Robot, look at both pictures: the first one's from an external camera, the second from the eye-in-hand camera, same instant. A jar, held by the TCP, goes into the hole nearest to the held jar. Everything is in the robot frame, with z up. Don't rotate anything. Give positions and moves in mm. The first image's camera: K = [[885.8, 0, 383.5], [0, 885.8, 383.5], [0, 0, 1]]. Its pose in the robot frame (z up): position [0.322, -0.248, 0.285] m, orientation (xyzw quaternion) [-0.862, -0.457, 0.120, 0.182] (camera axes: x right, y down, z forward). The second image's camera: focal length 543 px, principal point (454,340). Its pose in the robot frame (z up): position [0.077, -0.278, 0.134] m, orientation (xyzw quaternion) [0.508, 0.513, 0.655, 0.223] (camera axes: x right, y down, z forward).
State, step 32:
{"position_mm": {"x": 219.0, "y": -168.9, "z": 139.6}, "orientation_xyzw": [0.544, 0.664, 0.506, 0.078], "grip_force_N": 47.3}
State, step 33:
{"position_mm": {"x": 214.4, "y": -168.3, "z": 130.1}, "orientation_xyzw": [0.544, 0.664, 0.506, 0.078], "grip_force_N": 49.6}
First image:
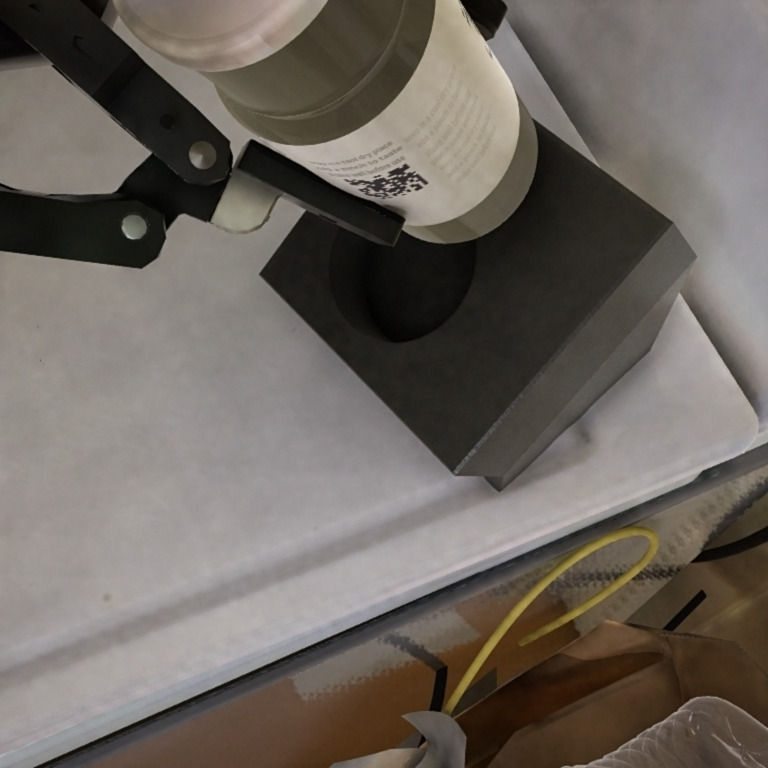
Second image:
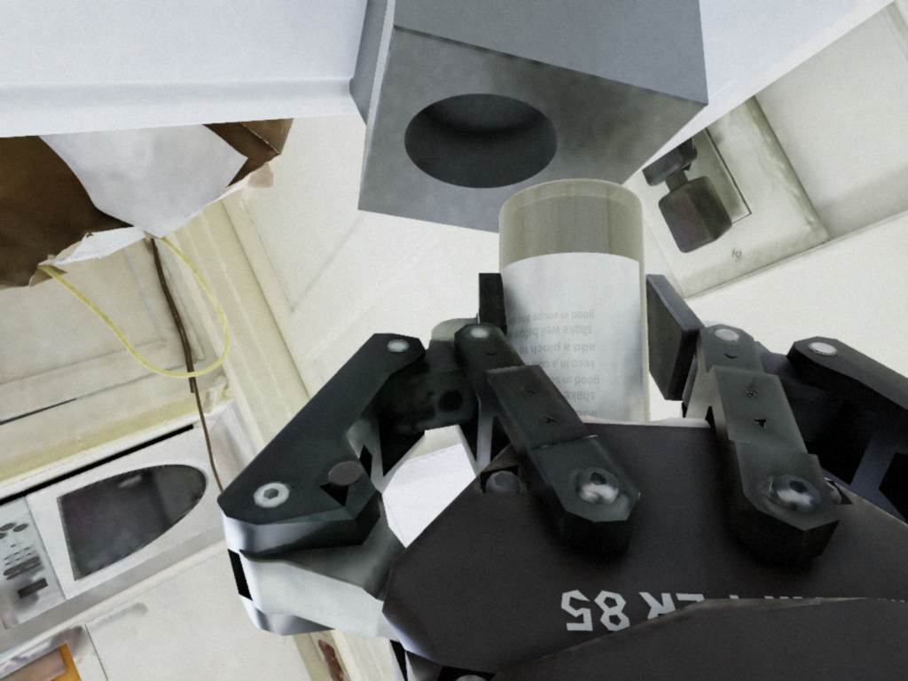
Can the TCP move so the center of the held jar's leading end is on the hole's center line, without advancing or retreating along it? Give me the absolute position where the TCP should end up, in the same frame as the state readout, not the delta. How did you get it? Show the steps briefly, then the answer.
Now at {"x": 214.4, "y": -168.3, "z": 130.1}
Move by {"x": 1.5, "y": -25.9, "z": -15.7}
x: 214.4 + 1.5 = 215.9
y: -168.3 - 25.9 = -194.2
z: 130.1 - 15.7 = 114.4
Final answer: {"x": 215.9, "y": -194.2, "z": 114.4}
